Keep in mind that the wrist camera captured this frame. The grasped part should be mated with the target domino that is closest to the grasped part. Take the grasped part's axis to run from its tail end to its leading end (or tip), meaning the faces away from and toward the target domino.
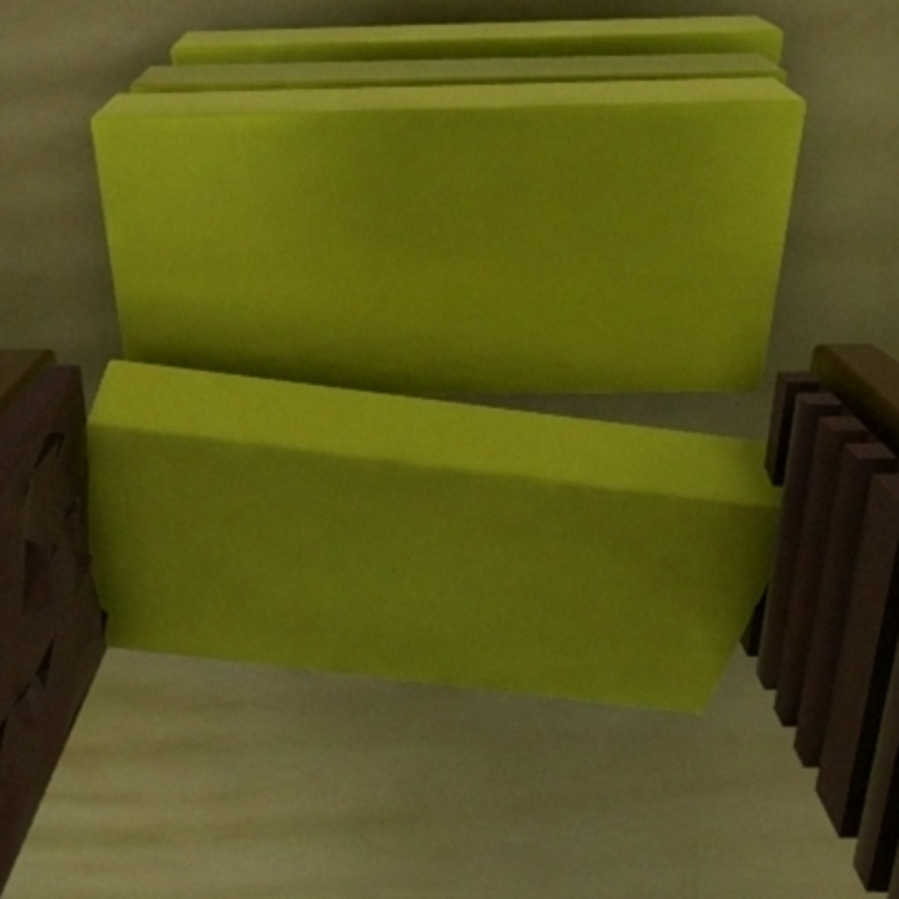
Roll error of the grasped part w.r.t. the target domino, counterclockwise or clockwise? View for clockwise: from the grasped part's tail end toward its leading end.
clockwise

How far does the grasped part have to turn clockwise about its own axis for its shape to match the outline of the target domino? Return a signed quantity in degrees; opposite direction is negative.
-10

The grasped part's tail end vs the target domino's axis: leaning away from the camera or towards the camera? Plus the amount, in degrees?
away, 9 degrees

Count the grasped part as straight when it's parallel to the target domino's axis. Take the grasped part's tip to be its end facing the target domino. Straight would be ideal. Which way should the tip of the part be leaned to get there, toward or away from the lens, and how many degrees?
Away from the lens, 9°

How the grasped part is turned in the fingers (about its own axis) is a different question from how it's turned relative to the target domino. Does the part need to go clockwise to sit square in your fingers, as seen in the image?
No

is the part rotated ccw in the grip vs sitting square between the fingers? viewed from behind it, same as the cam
no

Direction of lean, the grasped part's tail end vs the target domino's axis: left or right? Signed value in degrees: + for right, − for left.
0

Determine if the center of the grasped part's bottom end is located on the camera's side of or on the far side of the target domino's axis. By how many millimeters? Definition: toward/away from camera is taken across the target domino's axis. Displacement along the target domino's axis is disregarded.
far side, 18 mm
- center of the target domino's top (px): [441, 261]
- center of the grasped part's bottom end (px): [422, 512]
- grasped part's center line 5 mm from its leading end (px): [424, 559]
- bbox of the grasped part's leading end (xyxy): [109, 356, 776, 642]
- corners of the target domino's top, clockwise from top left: [85, 113], [812, 95], [763, 395], [126, 403]
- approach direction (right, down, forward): [0.04, -0.50, 0.87]
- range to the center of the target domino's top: 7.9 cm
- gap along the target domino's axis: 4 mm
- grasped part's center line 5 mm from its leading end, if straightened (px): [424, 550]
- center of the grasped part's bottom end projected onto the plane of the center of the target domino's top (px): [422, 487]
